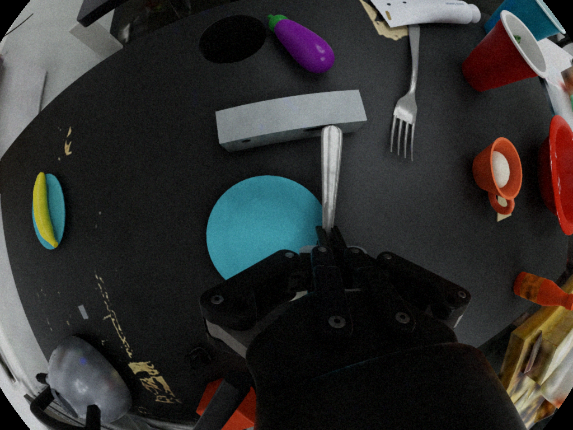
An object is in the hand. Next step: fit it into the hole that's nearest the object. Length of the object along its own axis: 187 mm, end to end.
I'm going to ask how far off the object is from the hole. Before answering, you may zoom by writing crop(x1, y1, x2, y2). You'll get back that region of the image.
crop(270, 100, 390, 220)
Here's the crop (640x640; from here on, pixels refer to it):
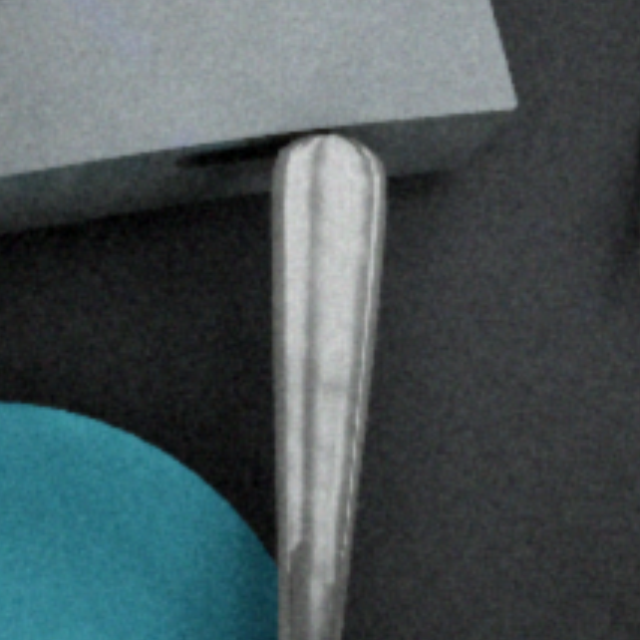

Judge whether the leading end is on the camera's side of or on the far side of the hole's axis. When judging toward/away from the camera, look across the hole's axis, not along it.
Camera's side

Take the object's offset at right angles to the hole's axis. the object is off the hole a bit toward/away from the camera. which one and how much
toward, 7.4 mm

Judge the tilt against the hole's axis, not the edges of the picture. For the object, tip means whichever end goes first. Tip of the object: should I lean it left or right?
Left.

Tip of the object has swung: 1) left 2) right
2

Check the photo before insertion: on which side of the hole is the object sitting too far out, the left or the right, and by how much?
The right, 10.5 mm

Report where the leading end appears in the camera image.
(331, 136)

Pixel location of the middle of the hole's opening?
(258, 151)

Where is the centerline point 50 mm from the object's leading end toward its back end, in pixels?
(316, 499)

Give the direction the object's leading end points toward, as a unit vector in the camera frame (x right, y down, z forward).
[0.05, -0.99, -0.10]

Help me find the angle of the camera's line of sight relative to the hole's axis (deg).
73°

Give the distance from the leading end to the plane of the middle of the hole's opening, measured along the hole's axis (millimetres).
2.0 mm

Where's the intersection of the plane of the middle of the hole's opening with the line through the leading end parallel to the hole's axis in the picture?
(328, 122)

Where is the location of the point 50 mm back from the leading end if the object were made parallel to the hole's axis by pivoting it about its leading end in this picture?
(403, 495)
